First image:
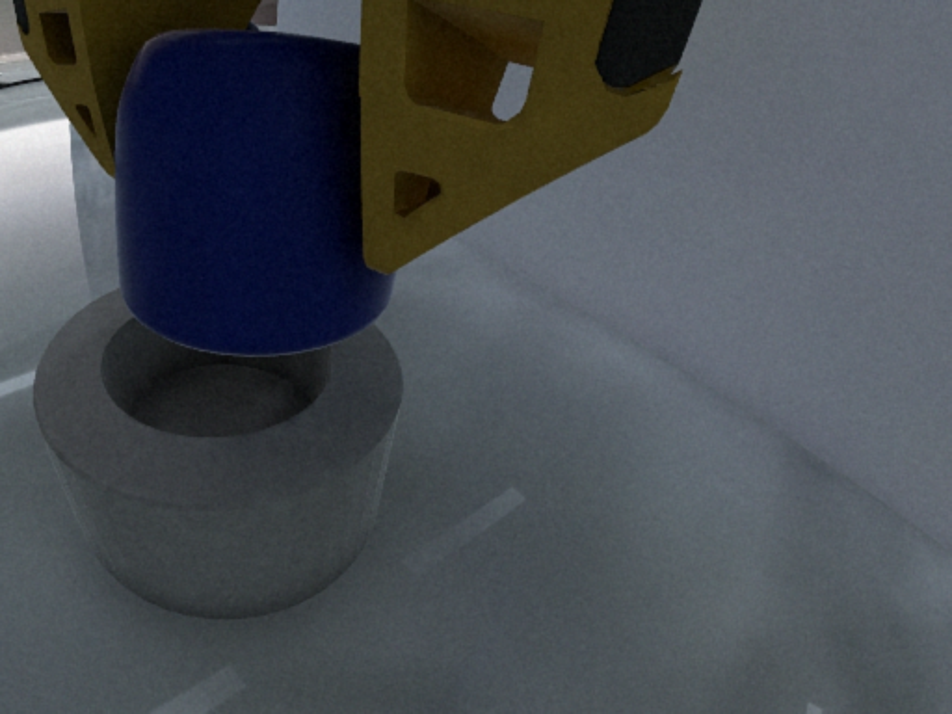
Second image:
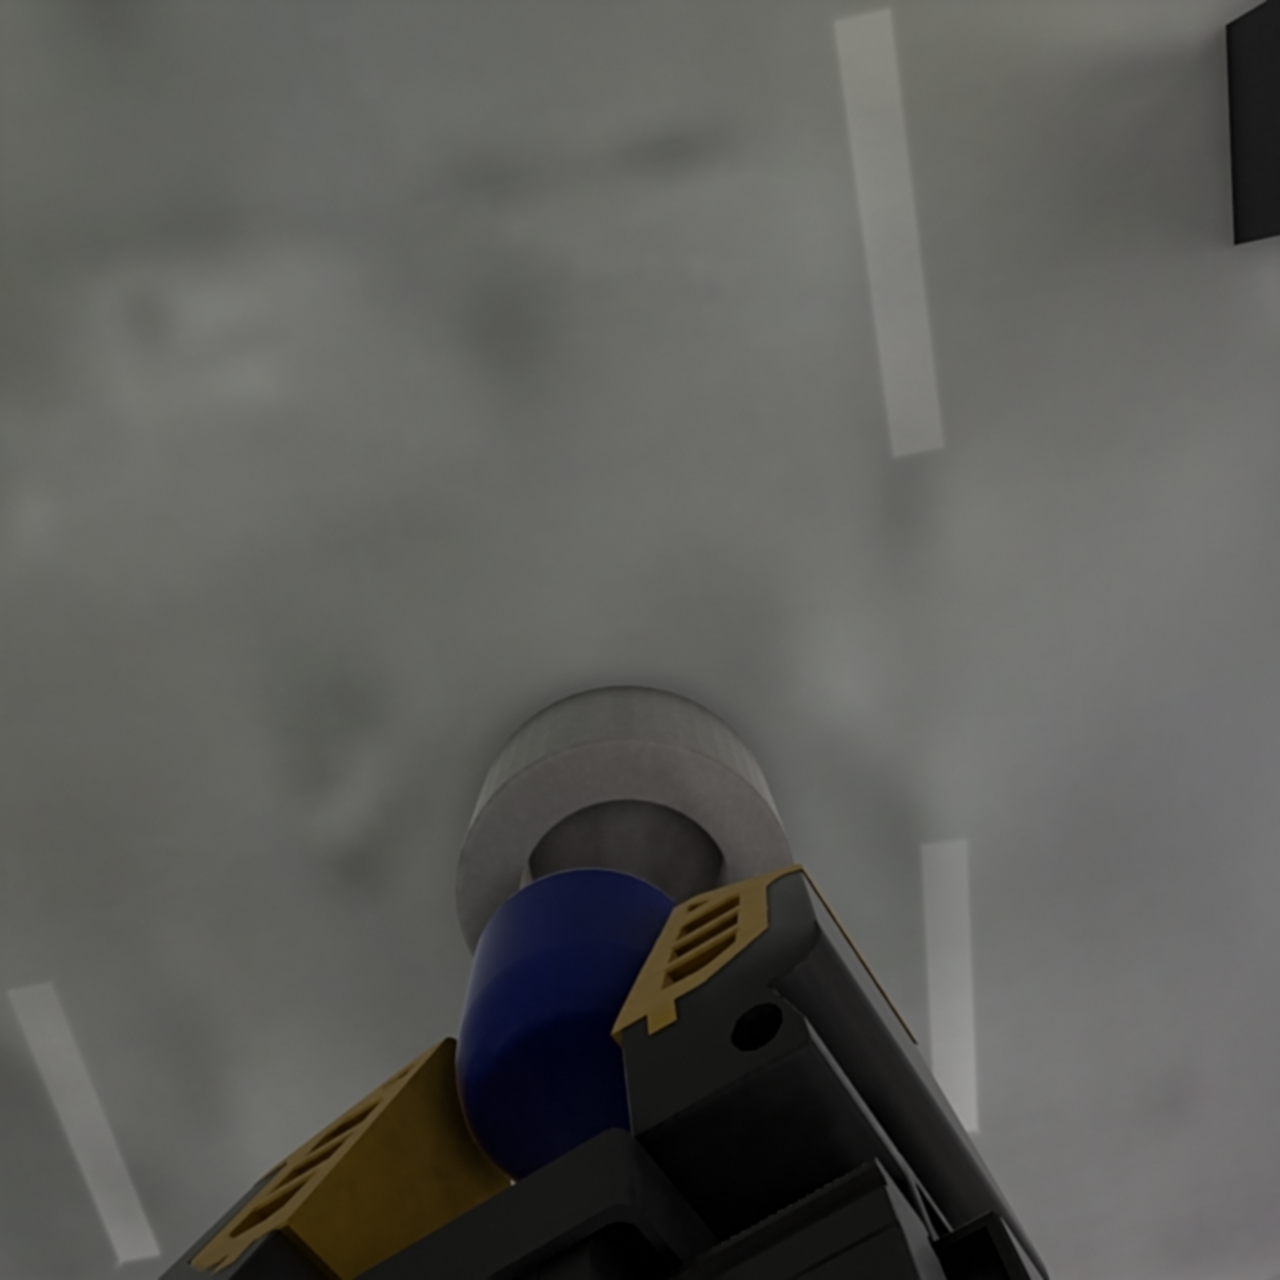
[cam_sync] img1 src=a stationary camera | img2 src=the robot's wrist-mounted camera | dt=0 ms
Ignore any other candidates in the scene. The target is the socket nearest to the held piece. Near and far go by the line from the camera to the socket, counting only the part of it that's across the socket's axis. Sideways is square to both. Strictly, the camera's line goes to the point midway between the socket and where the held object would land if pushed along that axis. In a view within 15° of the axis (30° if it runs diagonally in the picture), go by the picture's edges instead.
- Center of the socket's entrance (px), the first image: [216, 351]
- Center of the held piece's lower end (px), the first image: [256, 285]
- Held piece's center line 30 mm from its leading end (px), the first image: [275, 93]
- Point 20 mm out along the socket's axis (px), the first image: [216, 251]
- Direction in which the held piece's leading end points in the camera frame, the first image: [-0.24, 0.83, 0.50]
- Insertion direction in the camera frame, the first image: [-0.26, 0.82, 0.52]
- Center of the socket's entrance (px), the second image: [626, 897]
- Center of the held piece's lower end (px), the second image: [589, 965]
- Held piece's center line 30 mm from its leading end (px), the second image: [588, 1073]
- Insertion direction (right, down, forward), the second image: [-0.02, -0.26, 0.97]
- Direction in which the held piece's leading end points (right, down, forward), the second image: [-0.05, -0.25, 0.97]
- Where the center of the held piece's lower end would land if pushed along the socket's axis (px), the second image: [591, 919]
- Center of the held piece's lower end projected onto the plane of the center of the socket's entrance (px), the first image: [253, 370]
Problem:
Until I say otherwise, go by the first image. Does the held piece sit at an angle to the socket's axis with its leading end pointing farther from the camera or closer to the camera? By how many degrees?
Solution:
Closer, 1 deg
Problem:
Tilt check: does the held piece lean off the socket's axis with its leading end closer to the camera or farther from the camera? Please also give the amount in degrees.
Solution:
Closer, 1 deg
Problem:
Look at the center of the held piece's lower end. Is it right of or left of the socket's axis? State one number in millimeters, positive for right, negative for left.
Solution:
6.9
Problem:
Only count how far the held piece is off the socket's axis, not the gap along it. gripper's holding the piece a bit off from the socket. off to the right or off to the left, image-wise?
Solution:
to the right
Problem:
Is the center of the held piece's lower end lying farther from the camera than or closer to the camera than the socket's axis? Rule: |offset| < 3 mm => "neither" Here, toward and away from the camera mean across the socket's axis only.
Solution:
Closer
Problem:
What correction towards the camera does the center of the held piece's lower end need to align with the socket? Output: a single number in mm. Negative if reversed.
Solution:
-5.7
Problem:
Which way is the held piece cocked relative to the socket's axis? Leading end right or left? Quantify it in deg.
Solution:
Right, 1 deg
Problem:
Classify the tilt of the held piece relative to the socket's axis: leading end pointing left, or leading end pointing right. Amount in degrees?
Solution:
Right, 1 deg
